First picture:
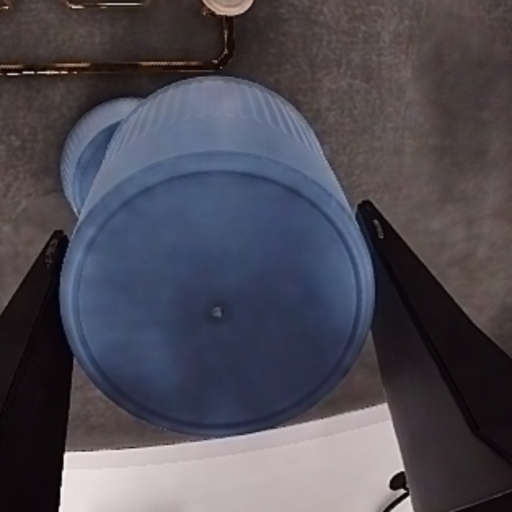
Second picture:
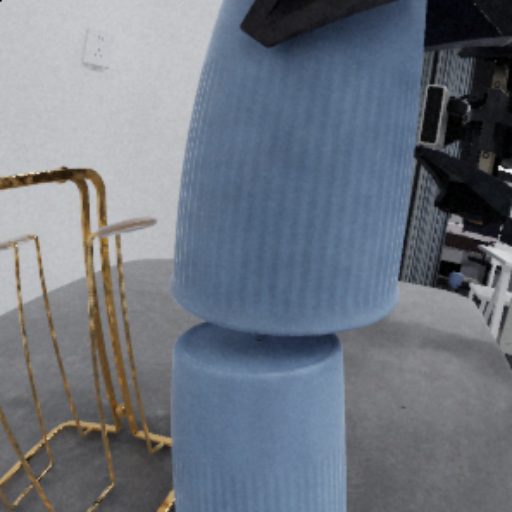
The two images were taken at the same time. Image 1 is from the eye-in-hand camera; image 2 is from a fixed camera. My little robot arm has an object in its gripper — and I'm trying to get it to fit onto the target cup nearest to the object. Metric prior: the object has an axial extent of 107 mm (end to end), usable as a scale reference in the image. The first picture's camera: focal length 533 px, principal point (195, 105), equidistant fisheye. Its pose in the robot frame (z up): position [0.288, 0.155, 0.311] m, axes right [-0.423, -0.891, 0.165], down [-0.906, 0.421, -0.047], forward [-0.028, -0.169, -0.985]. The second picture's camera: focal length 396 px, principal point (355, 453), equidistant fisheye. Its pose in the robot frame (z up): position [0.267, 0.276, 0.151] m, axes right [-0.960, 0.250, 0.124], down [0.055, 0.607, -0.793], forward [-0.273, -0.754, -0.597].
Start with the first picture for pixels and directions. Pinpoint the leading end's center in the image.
(214, 191)
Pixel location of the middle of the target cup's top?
(144, 188)
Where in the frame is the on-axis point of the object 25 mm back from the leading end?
(214, 206)
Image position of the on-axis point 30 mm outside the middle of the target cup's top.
(150, 197)
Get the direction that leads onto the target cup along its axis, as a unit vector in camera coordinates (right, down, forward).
[-0.16, 0.05, 0.99]
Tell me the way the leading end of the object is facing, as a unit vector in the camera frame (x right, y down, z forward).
[0.03, -0.04, 1.00]
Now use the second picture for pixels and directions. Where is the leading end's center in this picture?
(285, 276)
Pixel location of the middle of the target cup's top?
(258, 337)
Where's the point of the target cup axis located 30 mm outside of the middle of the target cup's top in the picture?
(261, 248)
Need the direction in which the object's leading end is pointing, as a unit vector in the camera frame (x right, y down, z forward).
[-0.18, 0.64, 0.74]
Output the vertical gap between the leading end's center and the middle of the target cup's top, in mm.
16
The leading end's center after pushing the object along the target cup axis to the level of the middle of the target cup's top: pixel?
(282, 317)
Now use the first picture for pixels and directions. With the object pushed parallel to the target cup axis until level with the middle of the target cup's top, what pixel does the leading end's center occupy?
(206, 186)
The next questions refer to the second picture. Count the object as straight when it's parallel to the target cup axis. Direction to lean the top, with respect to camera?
Away from the camera.
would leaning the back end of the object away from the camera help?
yes
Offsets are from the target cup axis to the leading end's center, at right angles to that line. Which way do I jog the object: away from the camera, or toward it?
toward
